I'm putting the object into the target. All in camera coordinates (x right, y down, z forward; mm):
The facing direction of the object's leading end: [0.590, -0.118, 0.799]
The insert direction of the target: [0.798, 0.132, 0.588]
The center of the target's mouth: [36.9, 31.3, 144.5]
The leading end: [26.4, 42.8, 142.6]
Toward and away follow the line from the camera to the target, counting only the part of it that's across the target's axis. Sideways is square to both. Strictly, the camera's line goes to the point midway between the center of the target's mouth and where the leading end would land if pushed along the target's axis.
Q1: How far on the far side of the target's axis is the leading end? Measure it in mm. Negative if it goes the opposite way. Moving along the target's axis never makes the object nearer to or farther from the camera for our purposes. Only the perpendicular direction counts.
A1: 7
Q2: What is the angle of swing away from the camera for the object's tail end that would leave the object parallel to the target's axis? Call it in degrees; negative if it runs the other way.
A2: 14
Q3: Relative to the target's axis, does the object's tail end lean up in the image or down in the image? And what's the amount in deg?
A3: 18° down
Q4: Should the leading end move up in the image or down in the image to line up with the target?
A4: Up
